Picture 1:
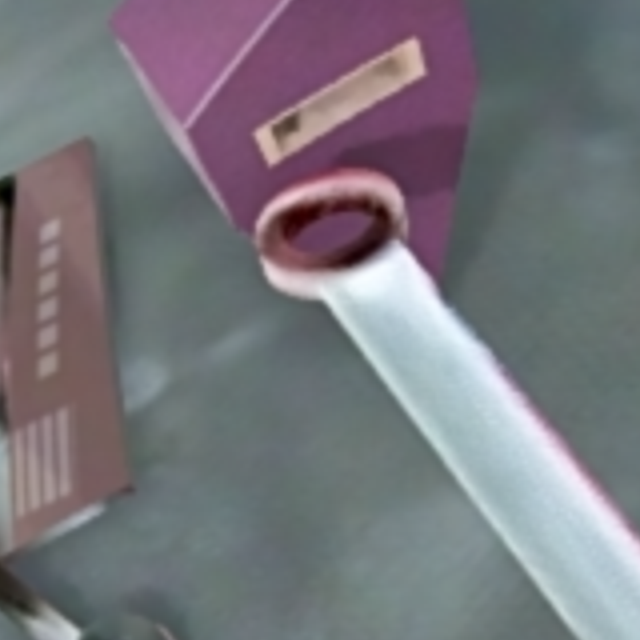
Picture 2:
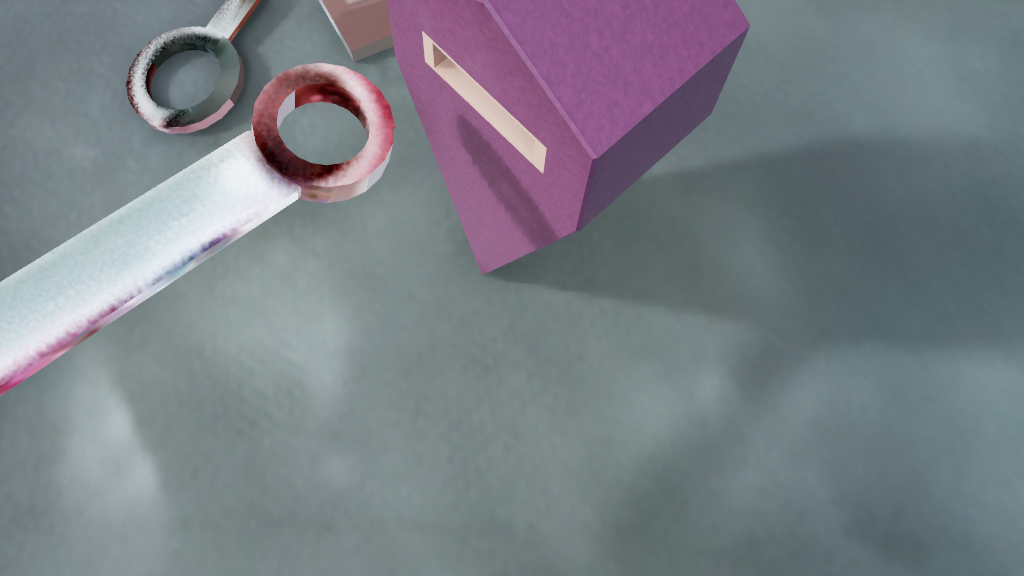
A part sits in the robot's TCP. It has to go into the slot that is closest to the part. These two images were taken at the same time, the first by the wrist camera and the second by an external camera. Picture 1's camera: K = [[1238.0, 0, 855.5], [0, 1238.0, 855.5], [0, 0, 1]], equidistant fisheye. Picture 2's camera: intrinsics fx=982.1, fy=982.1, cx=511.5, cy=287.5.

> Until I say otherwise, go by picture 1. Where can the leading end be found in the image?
(302, 194)

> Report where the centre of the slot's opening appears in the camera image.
(341, 100)

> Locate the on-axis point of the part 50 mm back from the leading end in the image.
(445, 374)

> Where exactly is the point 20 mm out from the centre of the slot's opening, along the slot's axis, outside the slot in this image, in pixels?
(398, 168)

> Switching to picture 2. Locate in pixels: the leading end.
(377, 97)

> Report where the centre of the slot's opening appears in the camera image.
(483, 102)

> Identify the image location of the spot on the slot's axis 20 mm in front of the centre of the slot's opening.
(395, 174)

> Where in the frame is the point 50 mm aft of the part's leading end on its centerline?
(126, 259)

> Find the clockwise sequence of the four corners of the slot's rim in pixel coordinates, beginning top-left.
(432, 42), (535, 140), (533, 162), (434, 68)

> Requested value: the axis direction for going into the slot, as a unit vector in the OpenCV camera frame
[0.72, -0.64, 0.25]

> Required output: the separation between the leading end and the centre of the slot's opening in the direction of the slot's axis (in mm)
12 mm

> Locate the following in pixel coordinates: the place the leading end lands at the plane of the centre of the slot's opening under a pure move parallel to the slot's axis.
(428, 57)

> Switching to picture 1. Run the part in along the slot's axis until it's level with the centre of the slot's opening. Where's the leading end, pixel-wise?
(271, 153)

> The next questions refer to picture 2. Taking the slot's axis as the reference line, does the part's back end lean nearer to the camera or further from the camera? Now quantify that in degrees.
Nearer, 8 degrees

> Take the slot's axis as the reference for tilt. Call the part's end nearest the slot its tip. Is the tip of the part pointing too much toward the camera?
No

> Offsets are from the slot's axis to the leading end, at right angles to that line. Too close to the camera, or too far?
Too far.

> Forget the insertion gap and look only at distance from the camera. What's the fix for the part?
Move it toward the camera.

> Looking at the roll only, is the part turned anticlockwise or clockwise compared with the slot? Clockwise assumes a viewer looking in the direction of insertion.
Clockwise

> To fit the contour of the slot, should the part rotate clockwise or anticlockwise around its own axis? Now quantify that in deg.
Anticlockwise, 7 degrees

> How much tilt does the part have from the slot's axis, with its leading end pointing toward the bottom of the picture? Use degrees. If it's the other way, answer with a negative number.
4

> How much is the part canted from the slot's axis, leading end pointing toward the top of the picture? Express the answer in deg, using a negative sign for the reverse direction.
-4

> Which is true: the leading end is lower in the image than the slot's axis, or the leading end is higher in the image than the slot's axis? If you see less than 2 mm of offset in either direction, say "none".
Higher
